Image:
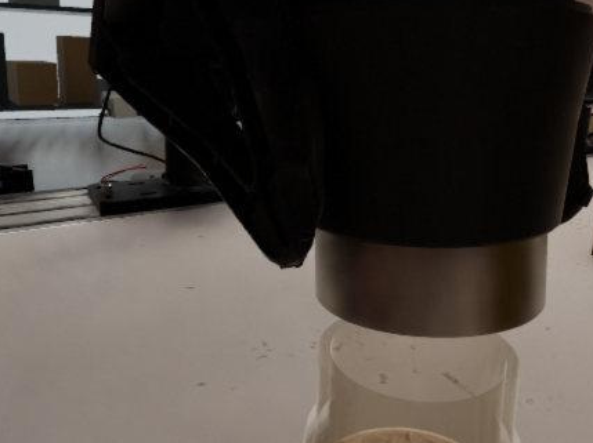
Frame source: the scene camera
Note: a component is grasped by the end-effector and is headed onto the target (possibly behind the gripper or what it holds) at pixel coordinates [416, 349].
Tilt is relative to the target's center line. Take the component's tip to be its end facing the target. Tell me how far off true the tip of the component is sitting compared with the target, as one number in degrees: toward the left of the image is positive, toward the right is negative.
-3°

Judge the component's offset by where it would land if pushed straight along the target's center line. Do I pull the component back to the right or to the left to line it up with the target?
left

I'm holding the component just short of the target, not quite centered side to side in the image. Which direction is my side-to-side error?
Rightward.

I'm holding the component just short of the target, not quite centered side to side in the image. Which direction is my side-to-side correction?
Leftward.

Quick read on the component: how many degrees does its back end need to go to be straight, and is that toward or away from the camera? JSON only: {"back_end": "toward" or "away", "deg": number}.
{"back_end": "toward", "deg": 4}

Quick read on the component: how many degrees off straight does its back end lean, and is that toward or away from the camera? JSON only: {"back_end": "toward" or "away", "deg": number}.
{"back_end": "away", "deg": 4}

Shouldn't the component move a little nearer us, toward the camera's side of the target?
Yes

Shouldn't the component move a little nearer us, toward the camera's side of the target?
Yes
